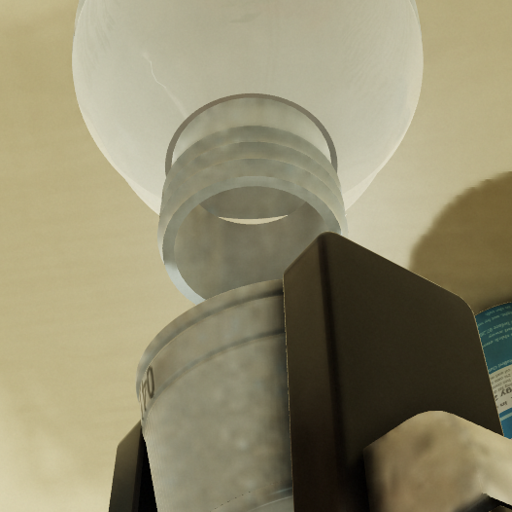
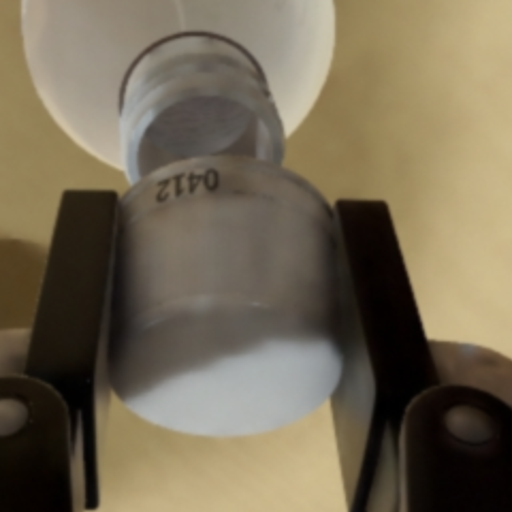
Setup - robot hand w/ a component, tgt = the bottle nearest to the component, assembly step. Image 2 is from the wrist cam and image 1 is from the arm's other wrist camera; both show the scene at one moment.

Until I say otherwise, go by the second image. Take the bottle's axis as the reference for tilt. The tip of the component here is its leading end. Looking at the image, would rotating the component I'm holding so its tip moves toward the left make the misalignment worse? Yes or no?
No

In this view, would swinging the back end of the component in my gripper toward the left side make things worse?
Yes

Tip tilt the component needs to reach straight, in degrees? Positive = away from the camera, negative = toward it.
+13°

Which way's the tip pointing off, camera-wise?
Toward the camera.

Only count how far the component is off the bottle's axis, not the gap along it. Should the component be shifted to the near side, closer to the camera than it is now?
Yes

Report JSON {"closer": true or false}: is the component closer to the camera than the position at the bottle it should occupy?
{"closer": false}

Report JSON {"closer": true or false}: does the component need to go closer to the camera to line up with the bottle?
{"closer": true}
